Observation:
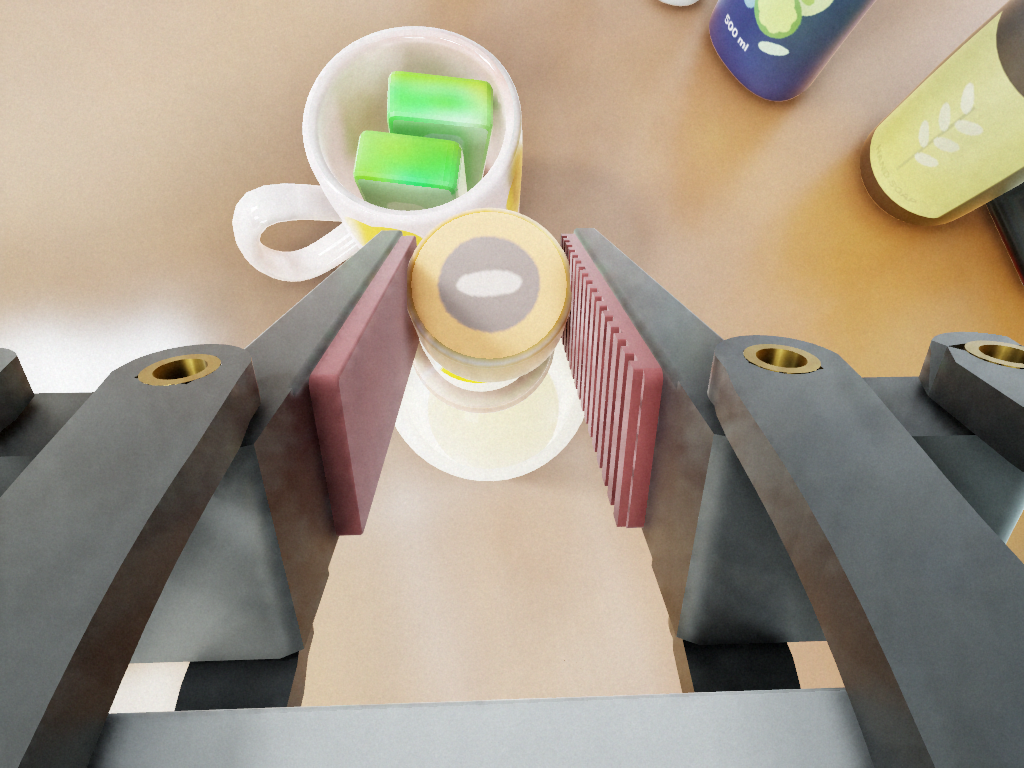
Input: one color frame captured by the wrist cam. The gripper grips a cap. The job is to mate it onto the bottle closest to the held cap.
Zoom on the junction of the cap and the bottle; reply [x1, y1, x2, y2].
[380, 200, 670, 490]
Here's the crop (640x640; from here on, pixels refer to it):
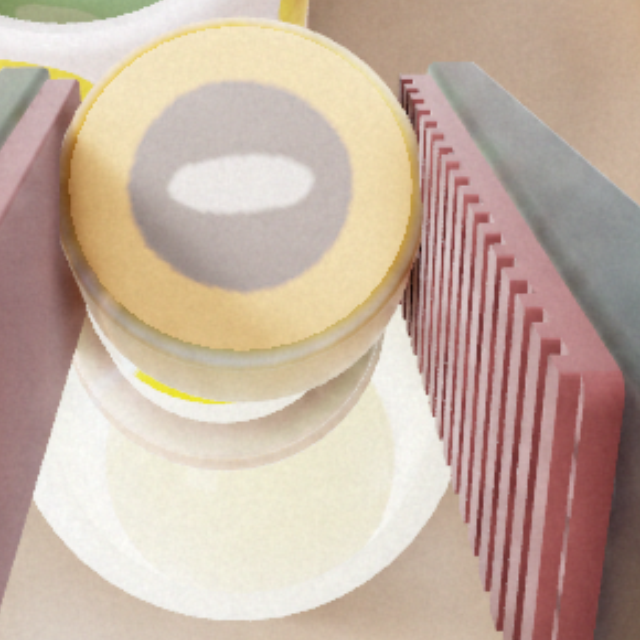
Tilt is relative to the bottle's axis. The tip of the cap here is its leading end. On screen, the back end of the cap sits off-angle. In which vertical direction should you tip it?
Down
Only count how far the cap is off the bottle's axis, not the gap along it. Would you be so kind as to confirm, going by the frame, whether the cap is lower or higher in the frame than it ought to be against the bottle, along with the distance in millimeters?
Higher, 3.3 mm
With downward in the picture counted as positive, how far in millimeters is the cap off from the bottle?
-3.3 mm
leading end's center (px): [243, 237]
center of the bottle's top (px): [223, 298]
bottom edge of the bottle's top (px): [222, 458]
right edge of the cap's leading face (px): [412, 238]
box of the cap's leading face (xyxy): [74, 80, 411, 402]
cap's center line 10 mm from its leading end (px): [241, 199]
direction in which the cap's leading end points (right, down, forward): [-0.03, 0.20, 0.98]
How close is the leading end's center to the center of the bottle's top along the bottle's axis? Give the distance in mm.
Can't tell exactly when looking along the axis: probably 3 to 17 mm. A side view would settle it.
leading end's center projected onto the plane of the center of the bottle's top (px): [245, 267]
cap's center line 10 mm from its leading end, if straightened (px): [240, 204]
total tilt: 3°
